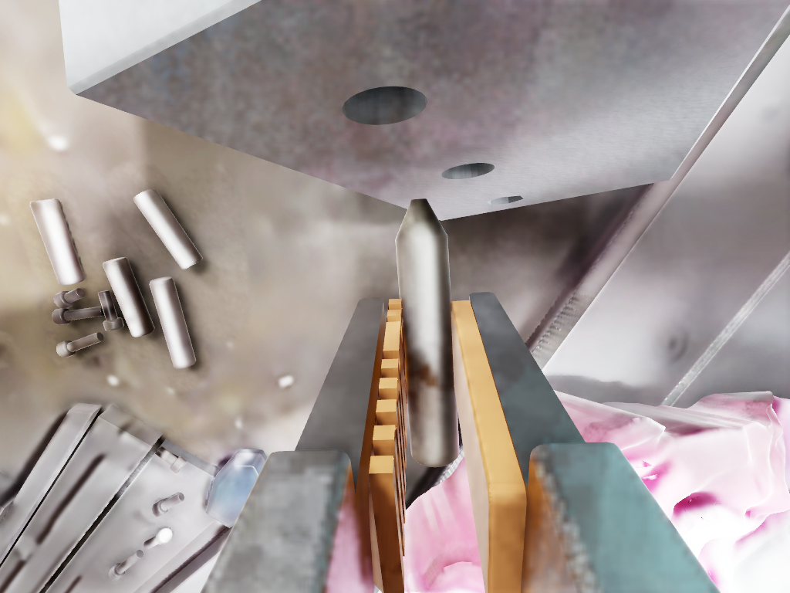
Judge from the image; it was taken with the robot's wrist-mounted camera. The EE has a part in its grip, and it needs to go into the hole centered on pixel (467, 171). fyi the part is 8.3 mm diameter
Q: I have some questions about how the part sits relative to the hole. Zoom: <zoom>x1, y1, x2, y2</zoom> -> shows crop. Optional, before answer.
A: <zoom>170, 70, 530, 430</zoom>
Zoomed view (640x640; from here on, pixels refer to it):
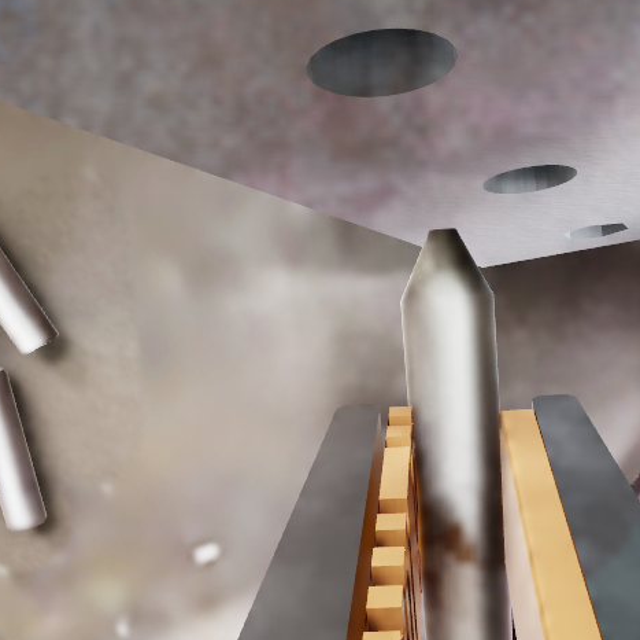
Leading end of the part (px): (442, 229)
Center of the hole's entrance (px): (529, 180)
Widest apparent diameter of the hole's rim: 96 px
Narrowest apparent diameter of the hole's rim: 25 px
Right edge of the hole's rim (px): (577, 173)
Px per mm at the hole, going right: 10.5
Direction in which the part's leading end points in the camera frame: [-0.07, -0.98, -0.16]
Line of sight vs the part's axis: 87°
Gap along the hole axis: 5 mm
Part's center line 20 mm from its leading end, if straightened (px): (465, 453)
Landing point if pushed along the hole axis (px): (436, 169)
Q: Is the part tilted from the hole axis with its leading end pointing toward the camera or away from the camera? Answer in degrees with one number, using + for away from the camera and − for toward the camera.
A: -9
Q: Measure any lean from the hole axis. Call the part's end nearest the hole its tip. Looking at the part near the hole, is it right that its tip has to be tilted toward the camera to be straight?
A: No
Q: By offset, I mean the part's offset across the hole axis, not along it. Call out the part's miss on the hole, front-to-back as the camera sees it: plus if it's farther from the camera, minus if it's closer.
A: -8 mm
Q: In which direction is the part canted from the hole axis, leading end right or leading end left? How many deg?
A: 3° right
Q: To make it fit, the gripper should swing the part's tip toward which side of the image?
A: Left
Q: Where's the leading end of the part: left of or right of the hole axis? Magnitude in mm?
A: 8 mm left
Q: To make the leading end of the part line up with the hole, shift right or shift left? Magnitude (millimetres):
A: 8 mm right
